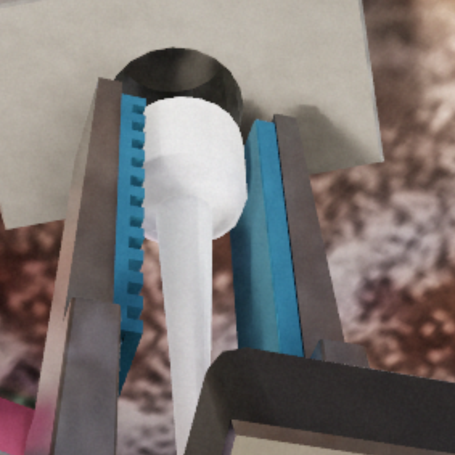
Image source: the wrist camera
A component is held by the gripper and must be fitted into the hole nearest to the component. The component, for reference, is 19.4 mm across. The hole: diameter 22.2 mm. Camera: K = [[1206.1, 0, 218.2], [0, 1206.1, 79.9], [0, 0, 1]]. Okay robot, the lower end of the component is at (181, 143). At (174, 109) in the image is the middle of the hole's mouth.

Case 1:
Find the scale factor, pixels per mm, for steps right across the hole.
6.2
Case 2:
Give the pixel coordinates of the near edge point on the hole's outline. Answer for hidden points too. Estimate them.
(172, 47)
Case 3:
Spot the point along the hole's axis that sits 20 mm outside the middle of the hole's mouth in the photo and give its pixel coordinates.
(177, 174)
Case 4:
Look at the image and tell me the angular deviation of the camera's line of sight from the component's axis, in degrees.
40.8°
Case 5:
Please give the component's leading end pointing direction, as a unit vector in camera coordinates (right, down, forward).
[-0.05, -0.61, 0.79]
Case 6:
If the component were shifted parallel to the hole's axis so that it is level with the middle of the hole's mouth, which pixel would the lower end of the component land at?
(180, 119)
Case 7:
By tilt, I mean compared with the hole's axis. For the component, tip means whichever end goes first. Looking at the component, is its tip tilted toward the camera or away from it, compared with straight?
toward
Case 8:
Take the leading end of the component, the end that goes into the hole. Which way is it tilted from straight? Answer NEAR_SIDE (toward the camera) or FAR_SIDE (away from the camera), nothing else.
NEAR_SIDE
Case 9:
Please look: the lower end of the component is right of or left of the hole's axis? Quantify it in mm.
right, 0.8 mm
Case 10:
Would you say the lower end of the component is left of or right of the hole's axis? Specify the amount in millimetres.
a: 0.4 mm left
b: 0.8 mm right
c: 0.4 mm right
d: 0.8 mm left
b
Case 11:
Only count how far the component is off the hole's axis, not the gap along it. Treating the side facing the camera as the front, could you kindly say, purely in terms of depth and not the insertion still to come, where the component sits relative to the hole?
Behind it
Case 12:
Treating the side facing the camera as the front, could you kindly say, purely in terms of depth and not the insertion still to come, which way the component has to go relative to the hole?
Toward the front
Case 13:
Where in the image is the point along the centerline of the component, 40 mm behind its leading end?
(189, 343)
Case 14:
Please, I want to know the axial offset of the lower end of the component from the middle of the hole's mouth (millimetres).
7.8 mm
